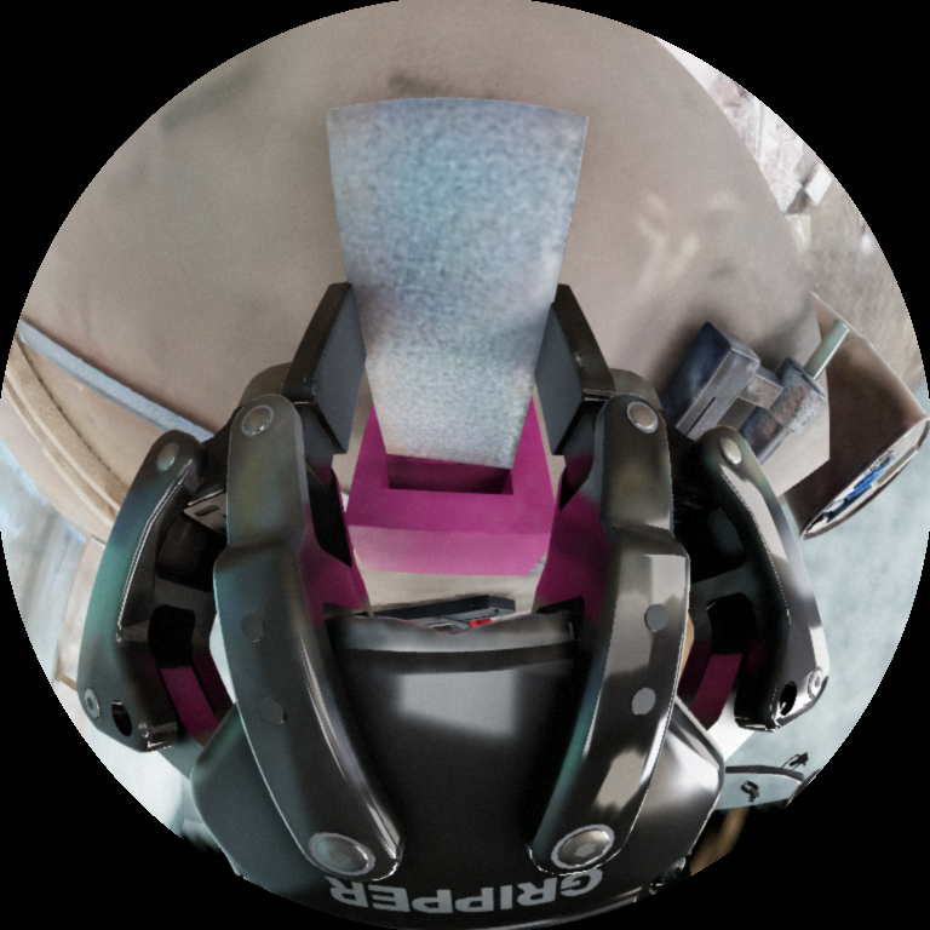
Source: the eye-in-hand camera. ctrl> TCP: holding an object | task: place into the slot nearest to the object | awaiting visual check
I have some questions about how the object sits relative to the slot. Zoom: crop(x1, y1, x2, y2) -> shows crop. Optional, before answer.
crop(170, 20, 670, 520)
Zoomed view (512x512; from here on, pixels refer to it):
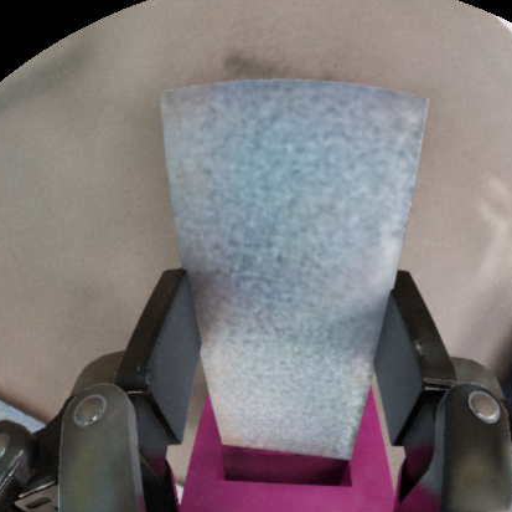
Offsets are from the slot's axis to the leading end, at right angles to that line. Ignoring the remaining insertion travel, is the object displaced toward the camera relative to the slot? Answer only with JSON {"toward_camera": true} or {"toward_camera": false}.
{"toward_camera": false}
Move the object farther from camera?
No
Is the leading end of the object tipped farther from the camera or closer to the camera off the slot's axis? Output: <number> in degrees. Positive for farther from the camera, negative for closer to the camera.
4
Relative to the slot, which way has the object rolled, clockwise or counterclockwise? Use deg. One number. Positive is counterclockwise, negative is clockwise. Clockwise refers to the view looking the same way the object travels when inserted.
-7
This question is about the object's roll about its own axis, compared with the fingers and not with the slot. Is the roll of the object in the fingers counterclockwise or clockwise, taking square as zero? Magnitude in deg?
9° clockwise
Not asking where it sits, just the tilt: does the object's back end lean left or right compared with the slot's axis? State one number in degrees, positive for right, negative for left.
-3
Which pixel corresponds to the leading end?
[286, 443]
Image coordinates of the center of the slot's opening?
[285, 469]
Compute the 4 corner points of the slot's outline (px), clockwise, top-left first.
[220, 451], [349, 458], [352, 486], [216, 479]
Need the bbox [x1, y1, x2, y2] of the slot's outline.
[216, 451, 352, 486]
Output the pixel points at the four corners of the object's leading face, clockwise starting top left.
[227, 428], [351, 442], [350, 460], [221, 445]
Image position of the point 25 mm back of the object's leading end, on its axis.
[287, 394]
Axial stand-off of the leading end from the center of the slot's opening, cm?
1.3 cm
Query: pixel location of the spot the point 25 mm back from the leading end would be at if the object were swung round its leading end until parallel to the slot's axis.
[292, 391]
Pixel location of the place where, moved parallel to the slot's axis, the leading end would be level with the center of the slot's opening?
[284, 465]
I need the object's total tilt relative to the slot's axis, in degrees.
5
